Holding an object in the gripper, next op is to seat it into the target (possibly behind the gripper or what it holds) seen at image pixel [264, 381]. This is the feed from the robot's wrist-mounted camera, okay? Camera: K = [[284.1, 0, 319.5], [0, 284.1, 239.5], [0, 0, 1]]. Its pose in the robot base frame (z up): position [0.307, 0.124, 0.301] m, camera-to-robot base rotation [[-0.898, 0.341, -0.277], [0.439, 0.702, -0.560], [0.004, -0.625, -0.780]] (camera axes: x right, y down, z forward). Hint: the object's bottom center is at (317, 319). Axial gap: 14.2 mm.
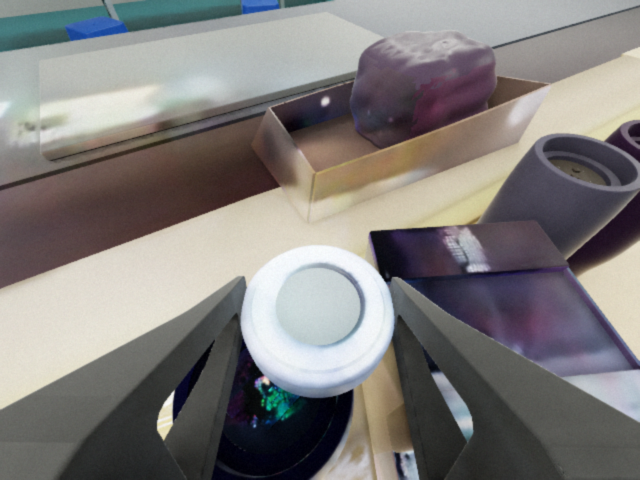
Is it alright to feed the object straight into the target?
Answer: Not yet. Shift the object 27 mm left and 14 mm to the near side. Then push it straight in.

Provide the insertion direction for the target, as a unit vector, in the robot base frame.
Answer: [0.00, 0.00, -1.00]

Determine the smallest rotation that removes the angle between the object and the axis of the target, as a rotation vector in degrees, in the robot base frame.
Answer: [-1, 1, 0]

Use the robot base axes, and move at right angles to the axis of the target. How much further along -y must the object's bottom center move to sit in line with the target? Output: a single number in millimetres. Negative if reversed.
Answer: -9

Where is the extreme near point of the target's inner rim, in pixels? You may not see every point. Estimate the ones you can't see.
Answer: (279, 473)

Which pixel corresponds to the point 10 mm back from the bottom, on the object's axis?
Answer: (317, 308)

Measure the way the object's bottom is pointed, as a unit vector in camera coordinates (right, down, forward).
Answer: [-0.01, 0.65, 0.76]

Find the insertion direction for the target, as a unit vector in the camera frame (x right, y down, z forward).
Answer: [0.00, 0.63, 0.78]

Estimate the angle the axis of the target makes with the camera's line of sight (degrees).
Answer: 16 deg

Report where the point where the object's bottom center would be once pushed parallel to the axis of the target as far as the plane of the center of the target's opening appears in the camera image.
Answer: (317, 331)

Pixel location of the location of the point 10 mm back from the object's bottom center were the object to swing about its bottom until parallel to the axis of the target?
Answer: (317, 308)

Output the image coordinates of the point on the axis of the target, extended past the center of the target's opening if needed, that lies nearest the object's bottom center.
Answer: (258, 372)

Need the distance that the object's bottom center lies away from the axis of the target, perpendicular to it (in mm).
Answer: 31 mm
